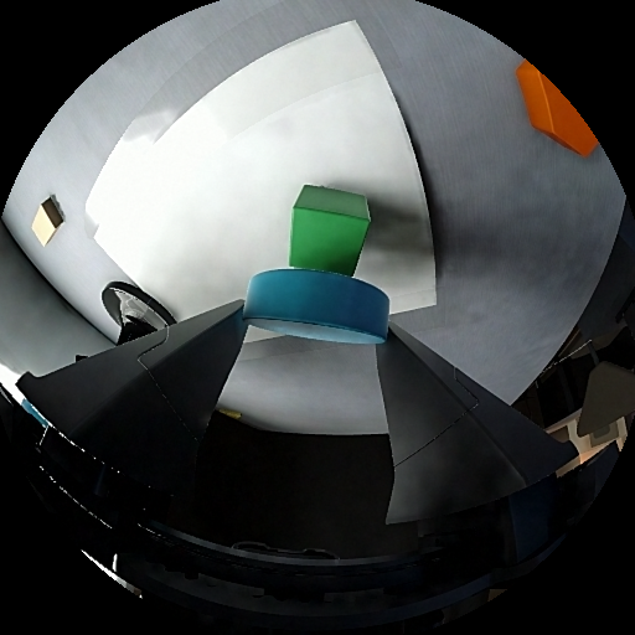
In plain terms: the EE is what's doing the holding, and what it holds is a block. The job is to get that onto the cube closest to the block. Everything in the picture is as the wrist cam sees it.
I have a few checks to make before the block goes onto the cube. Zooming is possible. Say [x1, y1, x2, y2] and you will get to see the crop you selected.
[210, 200, 430, 420]
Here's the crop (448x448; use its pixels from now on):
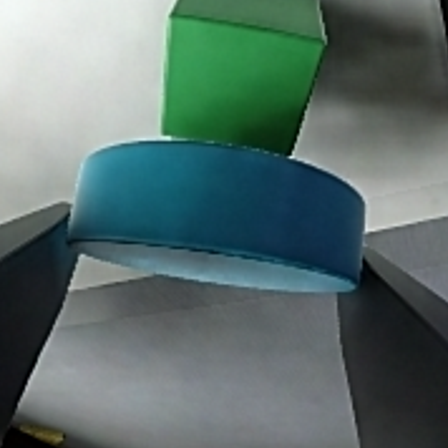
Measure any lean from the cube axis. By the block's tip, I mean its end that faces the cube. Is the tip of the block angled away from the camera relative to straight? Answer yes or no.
no
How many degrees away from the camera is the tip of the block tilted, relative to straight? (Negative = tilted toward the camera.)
-29°
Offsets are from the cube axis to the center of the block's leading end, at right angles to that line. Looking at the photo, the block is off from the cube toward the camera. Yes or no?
No
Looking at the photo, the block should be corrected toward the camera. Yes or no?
Yes
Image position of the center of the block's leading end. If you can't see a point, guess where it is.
(222, 193)
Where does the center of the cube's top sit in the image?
(236, 92)
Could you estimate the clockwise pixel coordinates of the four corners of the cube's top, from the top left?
(166, 13), (329, 42), (292, 160), (158, 138)
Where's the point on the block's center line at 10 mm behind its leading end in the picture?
(214, 247)
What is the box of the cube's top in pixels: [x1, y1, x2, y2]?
[158, 13, 329, 160]
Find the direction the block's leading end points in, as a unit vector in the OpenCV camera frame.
[0.14, -0.98, 0.16]
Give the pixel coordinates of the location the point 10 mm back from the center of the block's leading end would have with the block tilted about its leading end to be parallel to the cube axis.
(216, 236)
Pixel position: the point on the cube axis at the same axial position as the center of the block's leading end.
(230, 133)
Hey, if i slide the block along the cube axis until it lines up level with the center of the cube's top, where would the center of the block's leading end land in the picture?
(228, 150)
